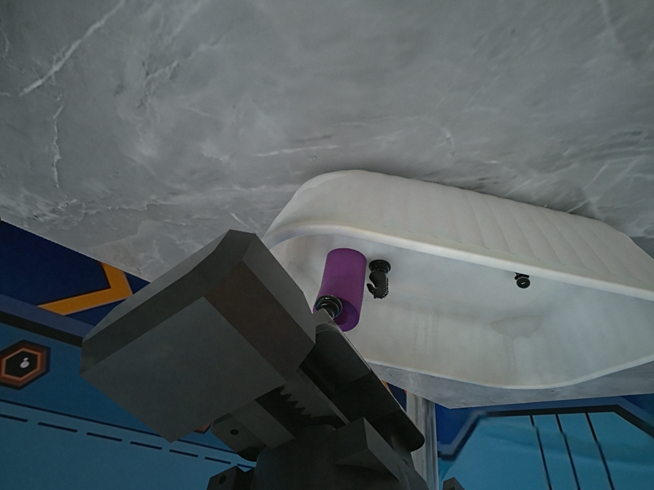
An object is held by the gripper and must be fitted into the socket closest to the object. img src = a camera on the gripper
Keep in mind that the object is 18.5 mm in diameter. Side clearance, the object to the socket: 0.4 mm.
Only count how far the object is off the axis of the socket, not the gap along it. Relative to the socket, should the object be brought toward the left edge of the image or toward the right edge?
It should be brought toward the right edge.
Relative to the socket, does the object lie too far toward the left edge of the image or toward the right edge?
It lies too far toward the left edge.
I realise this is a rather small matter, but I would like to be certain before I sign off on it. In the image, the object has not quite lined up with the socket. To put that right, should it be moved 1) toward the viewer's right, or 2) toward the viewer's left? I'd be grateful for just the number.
1
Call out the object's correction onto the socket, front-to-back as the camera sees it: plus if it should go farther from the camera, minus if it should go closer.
+12.4 mm
